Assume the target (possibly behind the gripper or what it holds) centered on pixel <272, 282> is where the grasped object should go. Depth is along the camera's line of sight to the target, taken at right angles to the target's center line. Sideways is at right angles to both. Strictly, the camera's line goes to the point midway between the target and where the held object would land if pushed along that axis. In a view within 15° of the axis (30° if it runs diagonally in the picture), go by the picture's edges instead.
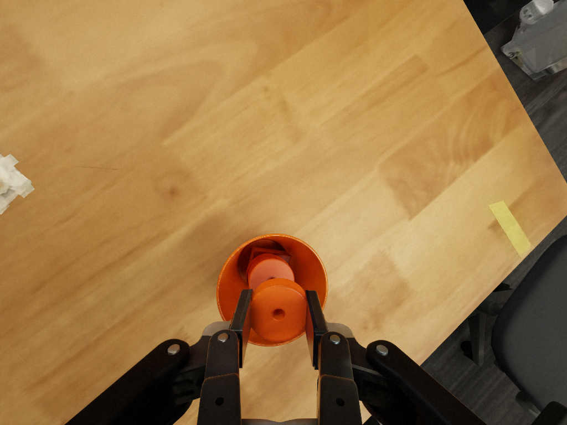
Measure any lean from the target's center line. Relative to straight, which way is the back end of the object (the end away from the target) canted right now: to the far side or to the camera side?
Far side
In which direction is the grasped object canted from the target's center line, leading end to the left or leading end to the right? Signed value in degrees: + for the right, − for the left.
13
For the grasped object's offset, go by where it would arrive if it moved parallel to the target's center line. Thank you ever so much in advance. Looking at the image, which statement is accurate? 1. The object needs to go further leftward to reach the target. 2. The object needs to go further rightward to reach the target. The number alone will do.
2
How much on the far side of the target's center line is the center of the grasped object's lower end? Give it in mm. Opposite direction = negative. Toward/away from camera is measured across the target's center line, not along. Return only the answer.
3
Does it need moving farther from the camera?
No.
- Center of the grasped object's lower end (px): [279, 304]
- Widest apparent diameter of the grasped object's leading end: 58 px
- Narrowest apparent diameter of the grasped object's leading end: 53 px
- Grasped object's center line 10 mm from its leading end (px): [279, 314]
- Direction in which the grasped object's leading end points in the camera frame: [-0.02, -0.18, 0.98]
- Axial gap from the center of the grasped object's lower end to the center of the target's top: 34 mm
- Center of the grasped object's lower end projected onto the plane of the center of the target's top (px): [271, 286]
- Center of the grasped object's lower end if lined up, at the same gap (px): [279, 298]
